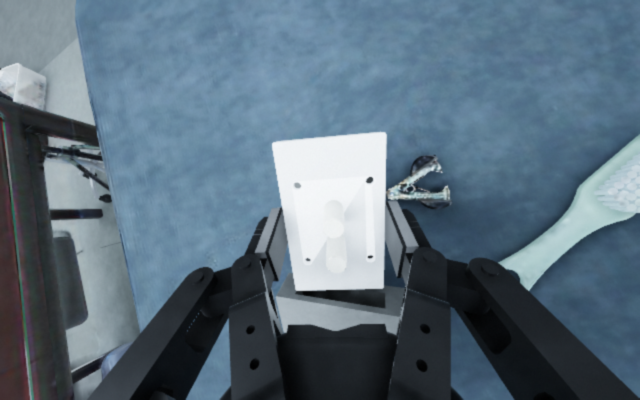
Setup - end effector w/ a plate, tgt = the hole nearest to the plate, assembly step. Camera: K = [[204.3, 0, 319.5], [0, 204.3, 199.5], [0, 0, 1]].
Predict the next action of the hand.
Tilt the plate's tail end 4° nearer to the camera, pivoting on its leading end. Turn it 12° clockwise, as seen from its tail end. Move the plate 3.8 mm nearer to the camera. Then guide it straight in.
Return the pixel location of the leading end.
(338, 284)
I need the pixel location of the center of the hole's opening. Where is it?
(339, 293)
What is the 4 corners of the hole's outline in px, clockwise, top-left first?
(300, 281), (385, 293), (386, 308), (294, 294)
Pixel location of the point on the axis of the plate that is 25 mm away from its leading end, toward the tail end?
(336, 254)
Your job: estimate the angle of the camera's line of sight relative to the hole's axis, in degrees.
42
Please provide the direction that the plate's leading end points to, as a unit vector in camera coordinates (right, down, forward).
[0.09, 0.94, 0.33]
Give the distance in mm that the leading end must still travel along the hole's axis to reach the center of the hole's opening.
4.3 mm
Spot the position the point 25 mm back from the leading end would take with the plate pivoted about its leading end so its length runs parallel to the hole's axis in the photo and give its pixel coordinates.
(336, 255)
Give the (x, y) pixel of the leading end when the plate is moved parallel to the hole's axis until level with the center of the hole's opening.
(339, 289)
